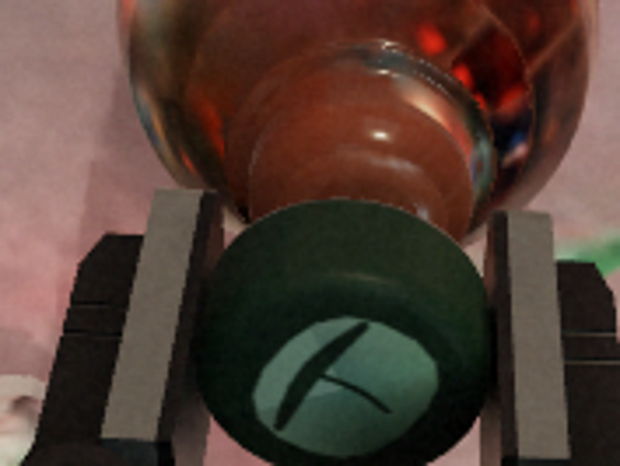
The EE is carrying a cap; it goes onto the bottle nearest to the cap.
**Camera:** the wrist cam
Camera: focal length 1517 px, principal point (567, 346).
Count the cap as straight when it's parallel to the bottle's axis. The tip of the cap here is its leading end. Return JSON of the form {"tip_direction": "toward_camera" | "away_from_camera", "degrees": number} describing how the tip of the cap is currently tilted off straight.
{"tip_direction": "toward_camera", "degrees": 2.3}

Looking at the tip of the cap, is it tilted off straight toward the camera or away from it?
Toward

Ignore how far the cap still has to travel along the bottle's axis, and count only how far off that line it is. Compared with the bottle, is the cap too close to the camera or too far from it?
Too far

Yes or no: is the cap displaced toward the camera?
No

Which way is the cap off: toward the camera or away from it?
Away from the camera, 5 mm.
